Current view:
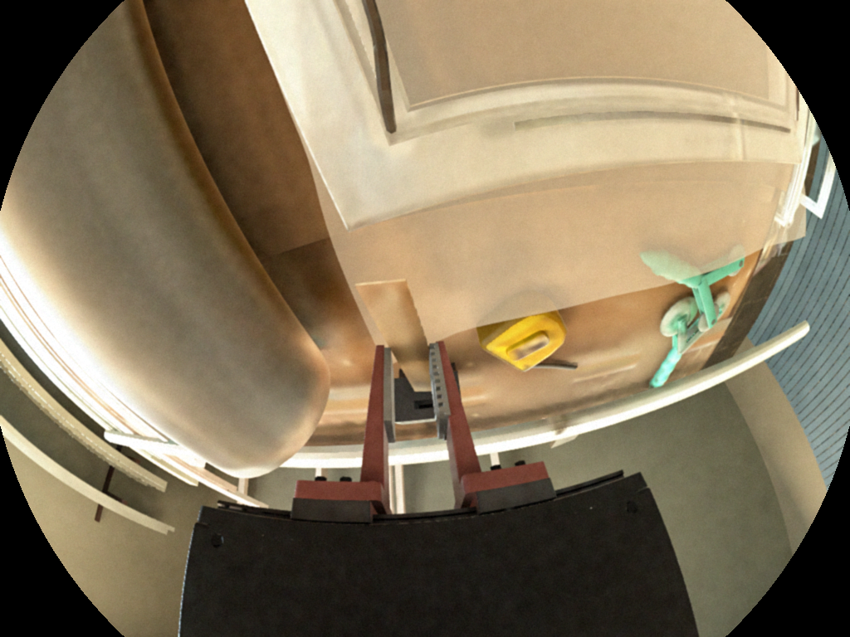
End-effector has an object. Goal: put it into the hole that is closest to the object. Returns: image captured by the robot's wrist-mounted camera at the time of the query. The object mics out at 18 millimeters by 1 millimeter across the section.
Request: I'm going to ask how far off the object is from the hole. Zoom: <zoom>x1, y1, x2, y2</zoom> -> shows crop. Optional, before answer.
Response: <zoom>380, 340, 480, 440</zoom>
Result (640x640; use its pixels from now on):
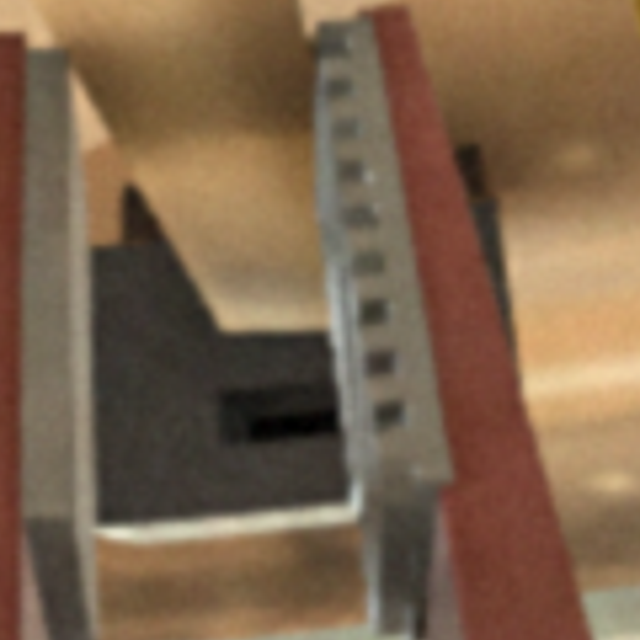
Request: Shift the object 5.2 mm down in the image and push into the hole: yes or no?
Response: No. Tilt the object's tail end 4° right and 12° down in the image, pivoting on its leading end. Twist it 7° counterclockwise, as seen from its tail end. Then make that move, and push it straight in.
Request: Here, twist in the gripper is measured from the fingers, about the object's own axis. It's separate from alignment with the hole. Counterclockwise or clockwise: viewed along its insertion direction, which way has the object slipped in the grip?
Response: It has slipped clockwise in the grip.
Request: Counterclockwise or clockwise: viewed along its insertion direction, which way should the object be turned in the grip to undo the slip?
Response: It should be turned counterclockwise in the grip.
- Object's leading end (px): [314, 323]
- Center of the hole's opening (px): [321, 407]
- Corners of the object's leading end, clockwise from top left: [224, 320], [406, 316], [406, 326], [223, 330]
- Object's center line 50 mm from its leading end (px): [209, 96]
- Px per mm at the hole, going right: 9.0
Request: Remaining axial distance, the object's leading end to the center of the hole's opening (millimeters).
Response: Unclear from nearly end-on: probably 21 to 44 mm. A look from the side would settle it.
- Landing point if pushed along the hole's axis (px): [335, 361]
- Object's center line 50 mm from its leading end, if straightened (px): [258, 223]
